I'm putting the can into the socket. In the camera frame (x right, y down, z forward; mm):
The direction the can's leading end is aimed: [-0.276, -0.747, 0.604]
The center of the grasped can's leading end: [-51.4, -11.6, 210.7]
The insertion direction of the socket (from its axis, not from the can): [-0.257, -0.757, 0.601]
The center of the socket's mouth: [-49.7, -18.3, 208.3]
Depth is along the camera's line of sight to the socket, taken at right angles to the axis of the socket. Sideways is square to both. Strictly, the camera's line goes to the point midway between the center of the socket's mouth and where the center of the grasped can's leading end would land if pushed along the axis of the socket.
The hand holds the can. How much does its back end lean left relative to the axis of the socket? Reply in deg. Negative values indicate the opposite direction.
-1
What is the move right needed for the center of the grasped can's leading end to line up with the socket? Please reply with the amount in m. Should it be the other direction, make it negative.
0.0021
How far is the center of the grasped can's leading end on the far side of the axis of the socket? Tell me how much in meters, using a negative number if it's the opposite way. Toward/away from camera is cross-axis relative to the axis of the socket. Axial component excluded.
0.0062
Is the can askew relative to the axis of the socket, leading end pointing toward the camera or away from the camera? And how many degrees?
away, 1 degree
